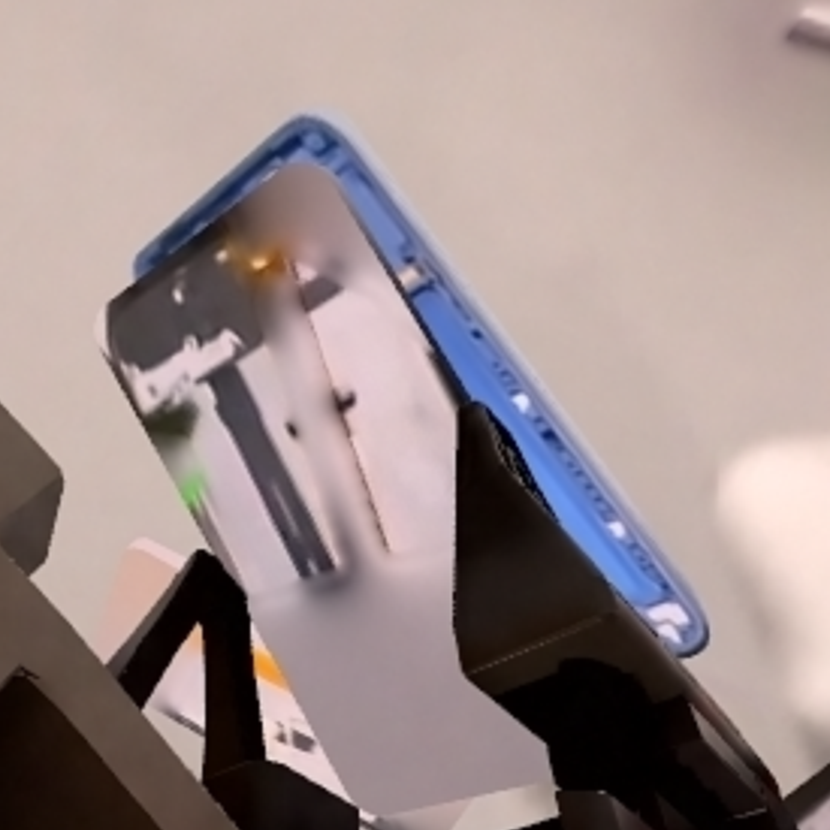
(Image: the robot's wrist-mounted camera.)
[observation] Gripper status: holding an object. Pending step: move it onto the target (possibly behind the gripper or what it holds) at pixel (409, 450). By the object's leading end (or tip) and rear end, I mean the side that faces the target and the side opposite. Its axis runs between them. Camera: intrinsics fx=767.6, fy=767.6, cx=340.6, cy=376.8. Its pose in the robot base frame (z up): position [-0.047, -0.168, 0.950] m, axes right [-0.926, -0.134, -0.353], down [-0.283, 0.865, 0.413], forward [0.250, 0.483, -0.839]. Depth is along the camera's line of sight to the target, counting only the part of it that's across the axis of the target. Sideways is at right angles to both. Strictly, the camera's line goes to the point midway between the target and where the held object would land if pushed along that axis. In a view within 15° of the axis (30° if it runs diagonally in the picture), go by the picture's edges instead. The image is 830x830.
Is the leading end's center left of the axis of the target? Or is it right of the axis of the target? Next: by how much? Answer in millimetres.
4.1 mm left
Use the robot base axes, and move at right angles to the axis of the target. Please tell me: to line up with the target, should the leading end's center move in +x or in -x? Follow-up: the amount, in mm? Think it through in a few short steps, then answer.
Move right ≈ 4.1 mm, along [-0.97, 0.26, 0.00]
Move away from the camera ≈ 1.4 mm, along [0.26, 0.97, 0.00]
x: 4.1 × -0.97 + 1.4 × 0.26 = -3.6 mm
So: 3.6 mm -x
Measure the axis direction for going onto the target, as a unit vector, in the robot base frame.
[0.00, 0.00, -1.00]
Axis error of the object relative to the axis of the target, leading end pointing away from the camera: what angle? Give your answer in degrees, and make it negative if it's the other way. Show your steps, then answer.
If it were straight, the object would be seen about 40° from end-on
It's seen about 26° from end-on
Its rear end leans 40 - 26 = 14° towards the camera, so its leading end points away from the camera
So: 14
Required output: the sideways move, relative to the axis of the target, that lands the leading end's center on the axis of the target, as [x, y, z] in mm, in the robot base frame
[-3.5, 2.4, 0.0]
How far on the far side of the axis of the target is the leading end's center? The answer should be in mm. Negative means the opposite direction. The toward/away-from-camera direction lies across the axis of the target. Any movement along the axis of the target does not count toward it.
-1.4
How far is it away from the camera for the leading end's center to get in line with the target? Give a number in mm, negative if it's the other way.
1.4
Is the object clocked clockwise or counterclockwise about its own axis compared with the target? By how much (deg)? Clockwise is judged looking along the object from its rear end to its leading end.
3° clockwise
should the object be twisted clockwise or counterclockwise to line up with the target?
counterclockwise
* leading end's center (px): x=355, y=510
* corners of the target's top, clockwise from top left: x=120, y=270, x=311, y=86, x=726, y=646, x=481, y=717
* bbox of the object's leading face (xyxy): [88, 149, 667, 820]
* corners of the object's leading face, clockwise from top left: x=88, y=323, x=322, y=149, x=667, y=724, x=383, y=820
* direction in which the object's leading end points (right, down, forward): [0.31, -0.17, 0.93]
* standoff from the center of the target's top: 35.0 mm
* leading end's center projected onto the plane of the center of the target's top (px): x=398, y=438
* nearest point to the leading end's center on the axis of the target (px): x=368, y=523
